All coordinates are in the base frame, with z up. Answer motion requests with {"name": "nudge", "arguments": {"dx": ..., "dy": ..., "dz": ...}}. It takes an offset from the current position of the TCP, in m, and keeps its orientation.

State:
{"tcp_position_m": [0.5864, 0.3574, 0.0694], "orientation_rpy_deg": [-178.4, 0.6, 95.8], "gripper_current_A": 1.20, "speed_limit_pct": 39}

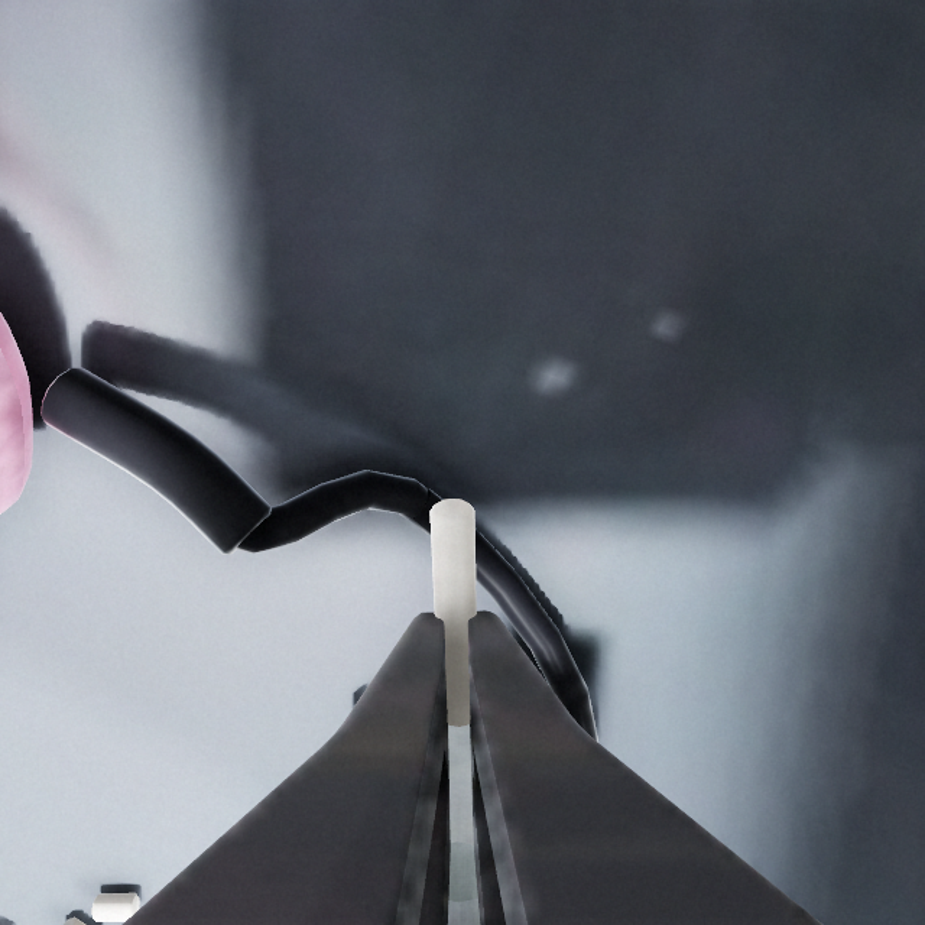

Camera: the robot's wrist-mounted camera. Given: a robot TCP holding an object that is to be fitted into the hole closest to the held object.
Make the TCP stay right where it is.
{"name": "nudge", "arguments": {"dx": 0.0000, "dy": 0.0000, "dz": 0.0000}}
